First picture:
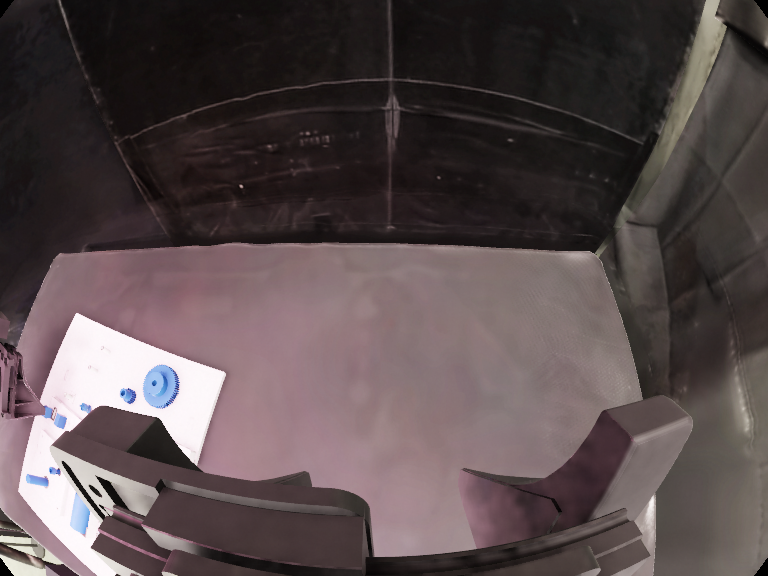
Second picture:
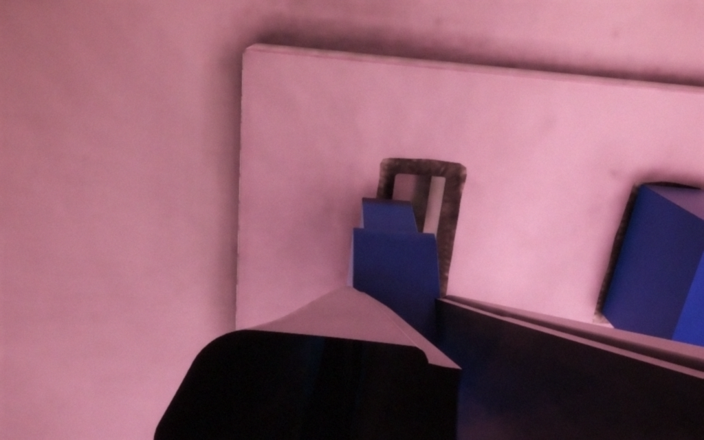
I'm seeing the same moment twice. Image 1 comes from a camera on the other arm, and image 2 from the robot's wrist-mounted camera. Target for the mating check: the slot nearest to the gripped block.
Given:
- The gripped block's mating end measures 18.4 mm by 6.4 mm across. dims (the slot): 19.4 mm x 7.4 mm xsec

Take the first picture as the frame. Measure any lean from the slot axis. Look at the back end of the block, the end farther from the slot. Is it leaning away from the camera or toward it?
Away

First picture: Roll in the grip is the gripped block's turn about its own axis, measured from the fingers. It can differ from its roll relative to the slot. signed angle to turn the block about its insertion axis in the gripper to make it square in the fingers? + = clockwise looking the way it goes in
+2.1°

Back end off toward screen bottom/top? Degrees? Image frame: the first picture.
Toward screen bottom, 7.9°

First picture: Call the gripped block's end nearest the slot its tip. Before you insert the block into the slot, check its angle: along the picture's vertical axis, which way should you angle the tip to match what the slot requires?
Down

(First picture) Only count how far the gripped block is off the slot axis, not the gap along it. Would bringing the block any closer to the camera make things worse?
No

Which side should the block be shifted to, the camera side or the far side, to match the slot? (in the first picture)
The camera side, 5.2 mm.
